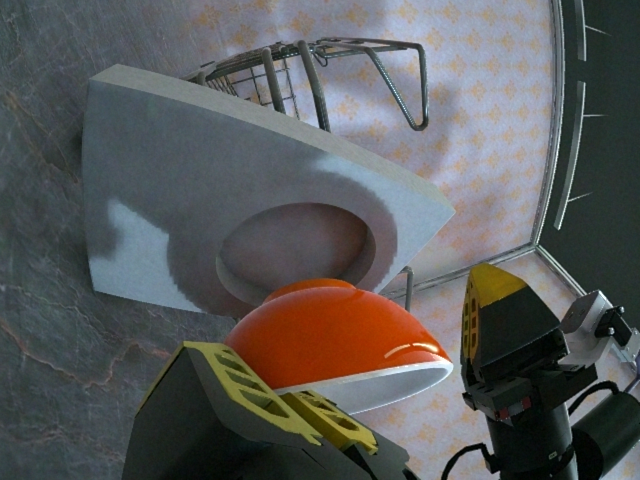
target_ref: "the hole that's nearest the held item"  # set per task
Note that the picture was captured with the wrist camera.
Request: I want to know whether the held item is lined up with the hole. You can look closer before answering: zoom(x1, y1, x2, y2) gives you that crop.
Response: zoom(120, 90, 480, 450)
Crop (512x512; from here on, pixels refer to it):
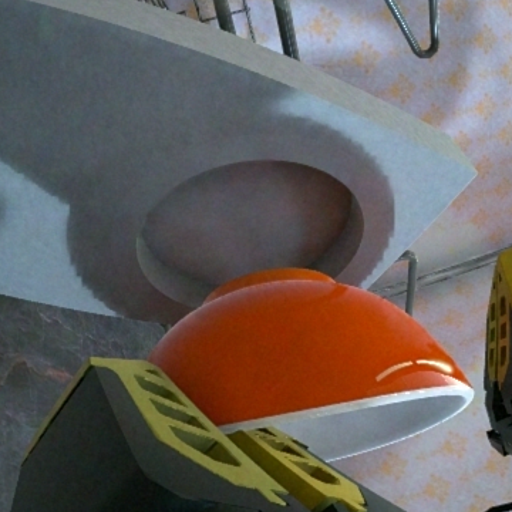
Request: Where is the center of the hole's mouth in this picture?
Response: (253, 252)
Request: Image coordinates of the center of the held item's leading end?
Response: (270, 305)
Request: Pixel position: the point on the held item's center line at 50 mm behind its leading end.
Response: (294, 432)
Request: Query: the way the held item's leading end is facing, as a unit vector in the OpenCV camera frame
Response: [-0.17, -0.74, 0.65]
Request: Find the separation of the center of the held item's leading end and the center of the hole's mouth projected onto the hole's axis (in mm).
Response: 13 mm
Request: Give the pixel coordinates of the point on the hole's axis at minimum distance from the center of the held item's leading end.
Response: (258, 280)
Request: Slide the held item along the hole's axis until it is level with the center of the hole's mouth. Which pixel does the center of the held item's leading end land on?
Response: (265, 278)
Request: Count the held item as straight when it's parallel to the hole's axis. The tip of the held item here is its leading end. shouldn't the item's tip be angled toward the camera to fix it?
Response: no
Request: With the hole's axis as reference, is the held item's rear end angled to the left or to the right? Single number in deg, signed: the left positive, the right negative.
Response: 1
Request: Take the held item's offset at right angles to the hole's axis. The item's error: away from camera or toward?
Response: Away from the camera.
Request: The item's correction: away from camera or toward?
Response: Toward the camera.
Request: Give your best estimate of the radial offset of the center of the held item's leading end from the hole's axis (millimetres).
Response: 19 mm
